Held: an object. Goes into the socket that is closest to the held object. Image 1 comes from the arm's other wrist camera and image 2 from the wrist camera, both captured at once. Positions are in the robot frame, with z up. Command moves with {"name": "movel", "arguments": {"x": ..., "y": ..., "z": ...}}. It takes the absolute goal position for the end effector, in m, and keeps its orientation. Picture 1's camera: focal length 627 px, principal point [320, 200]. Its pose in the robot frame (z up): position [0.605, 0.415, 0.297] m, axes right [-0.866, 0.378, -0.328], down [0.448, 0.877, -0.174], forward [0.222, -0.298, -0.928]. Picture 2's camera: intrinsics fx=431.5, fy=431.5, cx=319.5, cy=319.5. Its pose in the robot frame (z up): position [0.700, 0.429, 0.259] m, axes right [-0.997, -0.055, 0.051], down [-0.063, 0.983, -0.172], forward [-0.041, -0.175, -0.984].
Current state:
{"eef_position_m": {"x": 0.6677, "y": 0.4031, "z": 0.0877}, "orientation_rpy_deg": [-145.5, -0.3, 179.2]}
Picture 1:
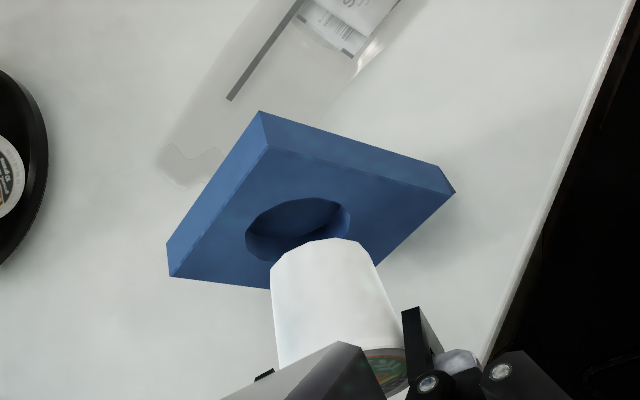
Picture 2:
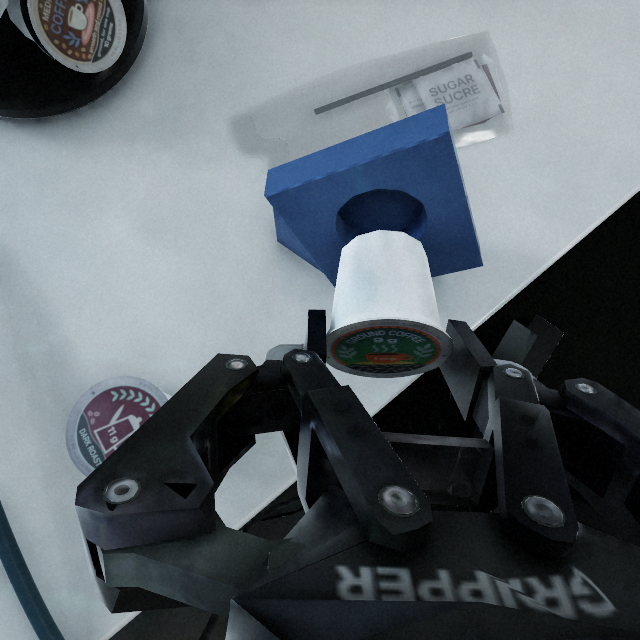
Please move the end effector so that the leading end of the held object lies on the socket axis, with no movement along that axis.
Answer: {"name": "movel", "arguments": {"x": 0.6695, "y": 0.4006, "z": 0.0945}}
